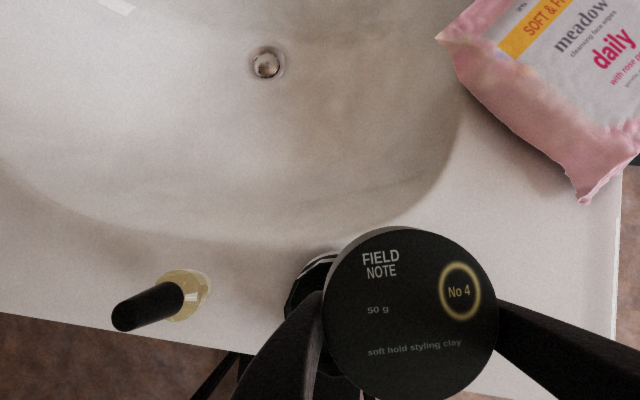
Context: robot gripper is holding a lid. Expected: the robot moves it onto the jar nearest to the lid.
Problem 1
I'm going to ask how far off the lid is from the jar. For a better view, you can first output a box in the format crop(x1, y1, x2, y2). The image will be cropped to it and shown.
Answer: crop(250, 70, 580, 400)
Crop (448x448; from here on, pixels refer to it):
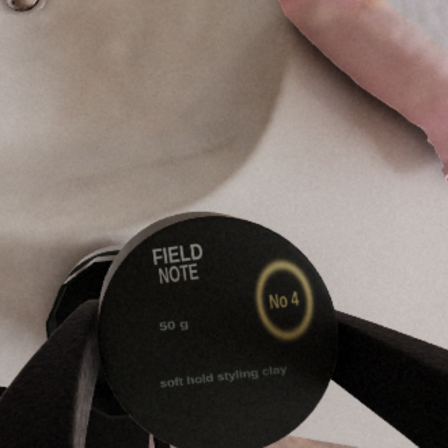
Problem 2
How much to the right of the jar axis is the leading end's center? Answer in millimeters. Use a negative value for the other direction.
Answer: 31.7
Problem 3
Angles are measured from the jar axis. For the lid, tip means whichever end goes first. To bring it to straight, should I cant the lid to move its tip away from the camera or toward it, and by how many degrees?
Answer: Tip away from the camera, 4°
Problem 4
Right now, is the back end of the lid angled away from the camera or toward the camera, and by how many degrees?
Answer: Away from the camera, 4 degrees
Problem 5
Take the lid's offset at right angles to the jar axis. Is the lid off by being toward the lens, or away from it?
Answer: Toward the lens, 7.4 mm.
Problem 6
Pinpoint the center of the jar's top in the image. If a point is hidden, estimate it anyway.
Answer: (122, 337)
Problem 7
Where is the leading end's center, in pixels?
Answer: (200, 313)
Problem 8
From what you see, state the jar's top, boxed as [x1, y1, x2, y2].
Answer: [46, 258, 201, 419]
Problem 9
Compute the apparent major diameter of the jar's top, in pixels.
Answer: 162 px
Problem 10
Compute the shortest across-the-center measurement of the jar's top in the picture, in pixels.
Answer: 153 px
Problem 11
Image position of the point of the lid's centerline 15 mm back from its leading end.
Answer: (213, 330)
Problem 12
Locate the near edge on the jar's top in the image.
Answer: (98, 261)
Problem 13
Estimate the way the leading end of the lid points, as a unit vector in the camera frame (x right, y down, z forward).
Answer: [0.03, 0.01, 1.00]
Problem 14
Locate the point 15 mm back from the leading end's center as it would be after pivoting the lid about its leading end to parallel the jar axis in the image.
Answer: (211, 327)
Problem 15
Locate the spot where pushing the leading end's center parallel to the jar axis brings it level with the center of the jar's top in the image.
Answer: (189, 297)
